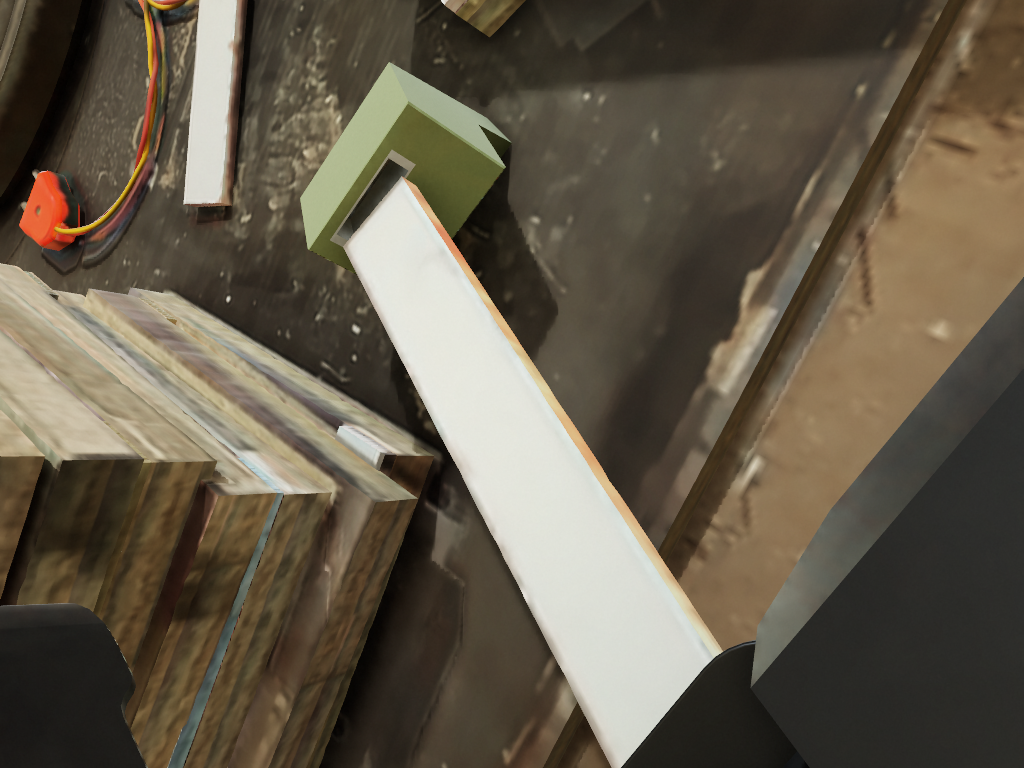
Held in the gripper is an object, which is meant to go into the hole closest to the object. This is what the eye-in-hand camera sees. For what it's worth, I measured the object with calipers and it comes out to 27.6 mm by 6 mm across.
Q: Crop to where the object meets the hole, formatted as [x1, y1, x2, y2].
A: [290, 100, 680, 490]
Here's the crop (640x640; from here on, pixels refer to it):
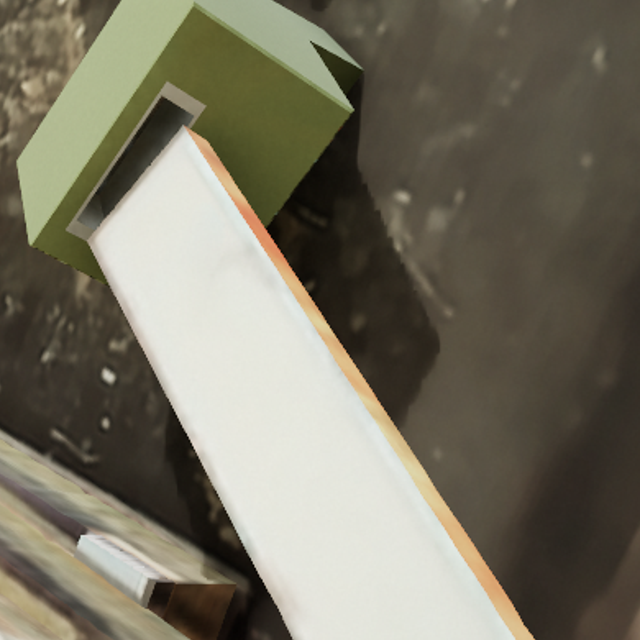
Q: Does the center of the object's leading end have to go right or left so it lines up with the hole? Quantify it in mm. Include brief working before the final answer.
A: Leading end at (146, 190), hole at (134, 168)
Gap along the axis ≈ 9.9 mm
Pushed straight in, it lands at (139, 167)
Its miss has a component of 4.6 px right
Scale that way ≈ 5.45 px/mm
Offset = 4.6 / 5.45 = 0.8 mm
Answer: left, 0.8 mm
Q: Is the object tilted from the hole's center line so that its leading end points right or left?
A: left
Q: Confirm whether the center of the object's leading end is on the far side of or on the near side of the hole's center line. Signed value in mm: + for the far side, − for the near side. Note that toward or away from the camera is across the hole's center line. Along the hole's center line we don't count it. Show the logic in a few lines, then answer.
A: Leading end at (146, 190), hole at (134, 168)
Gap along the axis ≈ 9.9 mm
Pushed straight in, it lands at (139, 167)
Its miss has a component of 0.3 px to the near side
Scale that way ≈ 5.05 px/mm
Offset = 0.3 / 5.05 = 0.1 mm
Answer: -0.1
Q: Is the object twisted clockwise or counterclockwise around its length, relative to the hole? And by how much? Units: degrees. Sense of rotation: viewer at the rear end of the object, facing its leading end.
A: clockwise, 5 degrees
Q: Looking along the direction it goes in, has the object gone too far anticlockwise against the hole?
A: No
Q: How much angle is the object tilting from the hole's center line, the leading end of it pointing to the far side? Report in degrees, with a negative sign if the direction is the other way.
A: -11
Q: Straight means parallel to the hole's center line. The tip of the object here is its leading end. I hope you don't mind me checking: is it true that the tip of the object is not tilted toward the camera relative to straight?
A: No
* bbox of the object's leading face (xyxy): [86, 124, 207, 253]
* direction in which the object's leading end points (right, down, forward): [-0.42, -0.68, 0.61]
